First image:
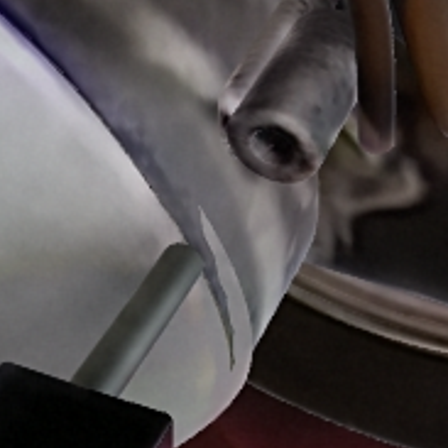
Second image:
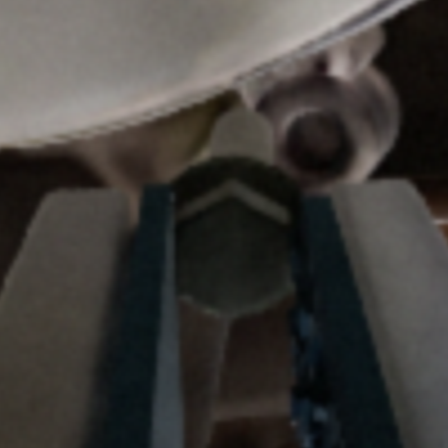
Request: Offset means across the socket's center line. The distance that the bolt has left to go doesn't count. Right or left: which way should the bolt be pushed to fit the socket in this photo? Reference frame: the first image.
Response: It should be pushed to the right.

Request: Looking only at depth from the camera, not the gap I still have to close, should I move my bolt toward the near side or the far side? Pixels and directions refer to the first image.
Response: Toward the near side.

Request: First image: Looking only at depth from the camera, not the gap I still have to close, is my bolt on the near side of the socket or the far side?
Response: It's on the far side.

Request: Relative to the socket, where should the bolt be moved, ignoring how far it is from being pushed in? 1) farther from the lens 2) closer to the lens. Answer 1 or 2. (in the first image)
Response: 2

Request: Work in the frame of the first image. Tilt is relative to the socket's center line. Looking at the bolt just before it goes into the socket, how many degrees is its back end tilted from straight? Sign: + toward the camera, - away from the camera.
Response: +11°
